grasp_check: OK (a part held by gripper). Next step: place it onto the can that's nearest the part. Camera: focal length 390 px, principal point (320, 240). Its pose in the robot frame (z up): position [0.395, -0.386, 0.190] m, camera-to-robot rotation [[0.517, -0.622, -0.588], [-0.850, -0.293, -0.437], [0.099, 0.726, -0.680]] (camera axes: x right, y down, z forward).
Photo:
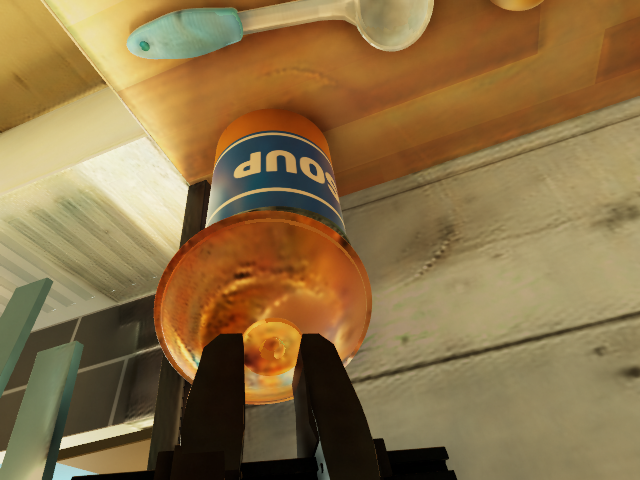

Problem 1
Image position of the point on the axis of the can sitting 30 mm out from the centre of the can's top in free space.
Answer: (279, 326)
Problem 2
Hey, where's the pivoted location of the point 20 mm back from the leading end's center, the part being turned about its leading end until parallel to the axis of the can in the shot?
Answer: (268, 362)
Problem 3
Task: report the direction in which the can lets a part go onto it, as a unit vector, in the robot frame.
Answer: [0.00, 0.00, -1.00]
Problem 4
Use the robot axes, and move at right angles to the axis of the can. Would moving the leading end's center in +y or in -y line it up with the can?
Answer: -y
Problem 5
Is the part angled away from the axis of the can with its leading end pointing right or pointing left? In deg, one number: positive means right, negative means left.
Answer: -3
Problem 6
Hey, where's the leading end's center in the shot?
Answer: (268, 314)
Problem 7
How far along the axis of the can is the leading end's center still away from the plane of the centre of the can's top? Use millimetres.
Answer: 24.9 mm
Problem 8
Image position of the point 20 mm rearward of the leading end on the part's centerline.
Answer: (271, 343)
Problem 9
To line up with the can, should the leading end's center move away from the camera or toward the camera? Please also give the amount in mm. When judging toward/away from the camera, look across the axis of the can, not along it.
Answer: Away, 0.8 mm
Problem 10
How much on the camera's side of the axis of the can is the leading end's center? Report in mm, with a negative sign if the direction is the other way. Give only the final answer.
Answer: 0.8
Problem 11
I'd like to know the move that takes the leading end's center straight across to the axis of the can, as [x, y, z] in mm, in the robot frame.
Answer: [1.1, -4.0, 0.0]
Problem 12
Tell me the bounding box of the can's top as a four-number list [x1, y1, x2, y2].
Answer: [197, 210, 353, 309]
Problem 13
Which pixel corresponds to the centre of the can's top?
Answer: (277, 266)
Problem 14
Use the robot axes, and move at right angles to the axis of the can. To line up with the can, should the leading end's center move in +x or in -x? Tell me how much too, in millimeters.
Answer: +x, 1.1 mm
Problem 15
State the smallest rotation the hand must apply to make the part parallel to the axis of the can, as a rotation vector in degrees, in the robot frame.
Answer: [10, -27, 0]
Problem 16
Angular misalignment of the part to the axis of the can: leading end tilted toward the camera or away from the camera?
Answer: Away
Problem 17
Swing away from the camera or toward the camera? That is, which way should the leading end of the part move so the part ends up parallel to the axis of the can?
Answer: Toward
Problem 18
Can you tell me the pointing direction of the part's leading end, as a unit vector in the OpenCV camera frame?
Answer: [-0.18, -0.31, 0.93]
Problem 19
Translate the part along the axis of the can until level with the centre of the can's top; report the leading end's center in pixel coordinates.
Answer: (267, 265)
